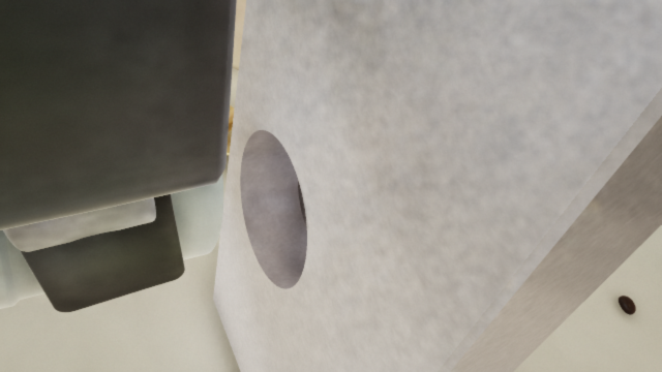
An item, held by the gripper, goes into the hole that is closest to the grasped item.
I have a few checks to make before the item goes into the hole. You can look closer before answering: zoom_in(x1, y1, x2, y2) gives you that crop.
zoom_in(80, 12, 440, 372)
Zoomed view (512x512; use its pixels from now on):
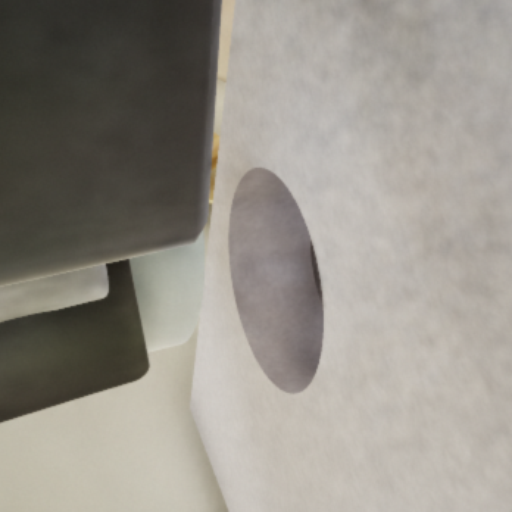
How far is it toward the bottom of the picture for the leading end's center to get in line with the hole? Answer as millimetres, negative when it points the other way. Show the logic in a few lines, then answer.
Leading end at (168, 240), hole at (268, 281)
Gap along the axis ≈ 15.2 mm
Pushed straight in, it lands at (248, 229)
Its miss has a component of 54.2 px toward the top of the picture
Scale that way ≈ 5.33 px/mm
Offset = 54.2 / 5.33 = 10.2 mm
So: 10.2
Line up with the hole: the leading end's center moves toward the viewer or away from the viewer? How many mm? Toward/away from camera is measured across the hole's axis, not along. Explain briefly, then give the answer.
Leading end at (168, 240), hole at (268, 281)
Gap along the axis ≈ 15.2 mm
Pushed straight in, it lands at (248, 229)
Its miss has a component of 11.6 px away from the viewer
Scale that way ≈ 1.97 px/mm
Offset = 11.6 / 1.97 = 5.9 mm
So: Toward, 5.9 mm
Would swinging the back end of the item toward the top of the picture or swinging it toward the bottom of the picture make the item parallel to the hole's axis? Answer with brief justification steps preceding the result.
Leading end at (168, 240)
10 mm back along its center line: (109, 243)
If it were straight, that would be at (109, 248)
The difference has a component of 3.9 px toward the top of the picture
At about 5.91 px/mm, that's 3.9 / 5.91 = 0.7 mm
Its back end leans asin(0.7 / 10) = 4° that way, so its leading end points toward the bottom of the picture
So: Down
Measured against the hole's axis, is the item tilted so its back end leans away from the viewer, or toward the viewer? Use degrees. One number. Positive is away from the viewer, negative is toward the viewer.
-3
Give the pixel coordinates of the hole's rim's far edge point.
(232, 283)
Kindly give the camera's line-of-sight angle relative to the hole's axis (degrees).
68°
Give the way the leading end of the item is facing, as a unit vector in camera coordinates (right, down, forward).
[0.82, -0.07, 0.56]
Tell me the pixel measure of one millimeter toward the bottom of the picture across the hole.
5.5
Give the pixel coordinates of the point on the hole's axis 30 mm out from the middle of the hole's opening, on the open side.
(92, 313)
